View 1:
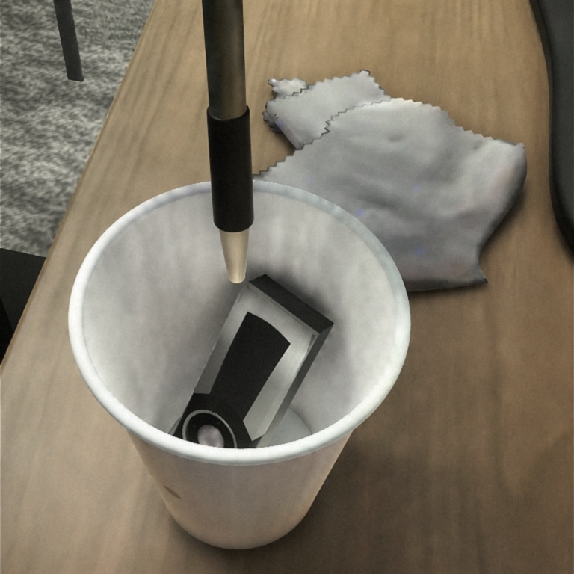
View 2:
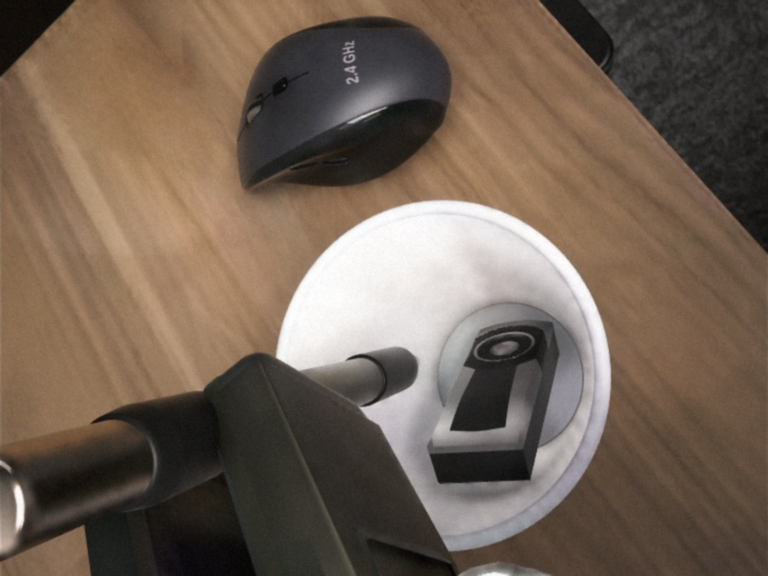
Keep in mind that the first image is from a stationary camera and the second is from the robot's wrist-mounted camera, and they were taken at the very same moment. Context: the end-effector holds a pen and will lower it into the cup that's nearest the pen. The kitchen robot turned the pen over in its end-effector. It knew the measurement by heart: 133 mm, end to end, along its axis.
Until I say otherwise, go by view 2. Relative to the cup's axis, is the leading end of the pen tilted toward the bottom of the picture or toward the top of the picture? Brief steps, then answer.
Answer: Leading end at (412, 363)
50 mm back along its center line: (358, 381)
If it were straight, that would be at (315, 354)
The difference has a component of 23.6 px toward the bottom of the picture
At about 5.86 px/mm, that's 23.6 / 5.86 = 4.0 mm
Its rear end leans asin(4.0 / 50) = 5° that way, so its leading end points toward the top of the picture
Answer: up

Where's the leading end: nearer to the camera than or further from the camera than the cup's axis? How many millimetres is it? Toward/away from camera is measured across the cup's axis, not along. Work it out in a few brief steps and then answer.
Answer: View 2: leading end at (412, 363), cup at (426, 369)
View 1: leading end at (236, 277), cup at (241, 302)
Let g be the gap along the axis, d the offset away from view 2's camera, and s the offset downward in view 2
s ≈ -1.3 mm
In view 2 it looks 3.4 mm out along the axis: 0.32 g + 0.95 d + 0.01 s = 3.4
In view 1 it looks 6.1 mm out along the axis: 0.57 g - 0.63 d + 0.53 s = 6.1
Solving: g = 11.6 mm, d = -0.3 mm
Answer: nearer, 0.3 mm

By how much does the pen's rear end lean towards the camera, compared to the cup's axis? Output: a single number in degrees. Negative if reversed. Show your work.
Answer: If it were straight, the pen would be seen about 20° from end-on
It's seen about 11° from end-on
Its rear end leans 20 - 11 = 9° nearer to the camera, so its leading end points further from the camera
Answer: 9

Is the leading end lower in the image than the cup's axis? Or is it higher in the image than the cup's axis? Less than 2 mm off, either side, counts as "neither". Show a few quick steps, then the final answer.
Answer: Leading end at (412, 363), cup at (426, 369)
Gap along the axis ≈ 11.6 mm
Pushed straight in, it lands at (427, 364)
Its miss has a component of 5.1 px toward the top of the picture
Scale that way ≈ 3.95 px/mm
Offset = 5.1 / 3.95 = 1.3 mm
Answer: neither
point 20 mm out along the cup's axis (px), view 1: (241, 255)
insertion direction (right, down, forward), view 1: [-0.05, 0.58, 0.81]
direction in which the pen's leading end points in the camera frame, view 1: [0.00, 0.72, 0.69]
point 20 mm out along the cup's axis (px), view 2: (398, 367)
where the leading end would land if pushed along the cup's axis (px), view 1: (236, 304)

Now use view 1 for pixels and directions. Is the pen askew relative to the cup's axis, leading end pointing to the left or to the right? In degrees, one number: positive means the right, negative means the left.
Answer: 3
